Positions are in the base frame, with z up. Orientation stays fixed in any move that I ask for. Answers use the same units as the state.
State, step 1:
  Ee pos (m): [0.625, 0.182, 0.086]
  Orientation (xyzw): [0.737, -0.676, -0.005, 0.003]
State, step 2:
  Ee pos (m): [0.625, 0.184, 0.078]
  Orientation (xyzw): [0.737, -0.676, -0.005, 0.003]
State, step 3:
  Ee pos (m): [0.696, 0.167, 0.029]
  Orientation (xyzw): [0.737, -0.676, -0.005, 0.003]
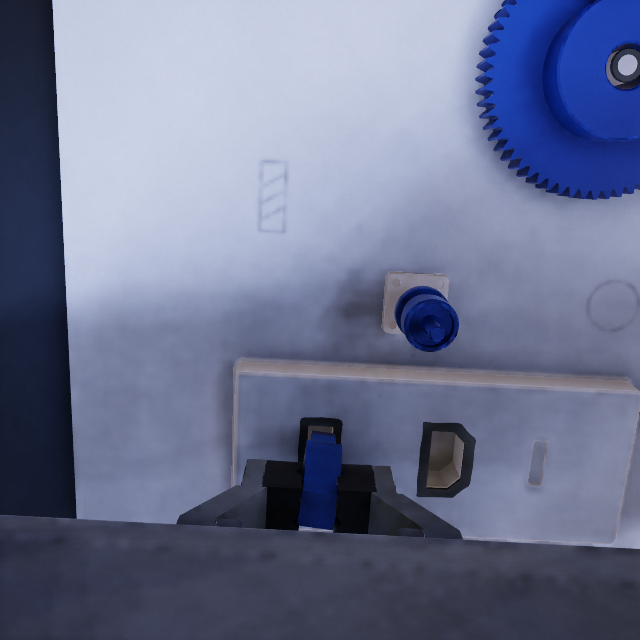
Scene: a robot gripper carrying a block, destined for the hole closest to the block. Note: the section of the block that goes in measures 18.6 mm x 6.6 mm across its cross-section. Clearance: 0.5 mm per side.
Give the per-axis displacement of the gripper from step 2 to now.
[0.071, -0.017, -0.049]
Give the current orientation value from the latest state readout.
[0.737, -0.676, -0.005, 0.003]
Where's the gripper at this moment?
[0.696, 0.167, 0.029]
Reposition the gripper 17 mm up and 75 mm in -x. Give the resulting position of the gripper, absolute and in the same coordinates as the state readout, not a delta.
[0.621, 0.167, 0.046]
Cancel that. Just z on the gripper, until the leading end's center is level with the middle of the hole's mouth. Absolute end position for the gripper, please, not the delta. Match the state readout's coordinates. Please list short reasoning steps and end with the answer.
Now at [0.696, 0.167, 0.029]
Move by [0.000, 0.000, -0.004]
x: 0.696 + 0.000 = 0.696
y: 0.167 + 0.000 = 0.167
z: 0.029 - 0.004 = 0.025
Answer: [0.696, 0.167, 0.025]
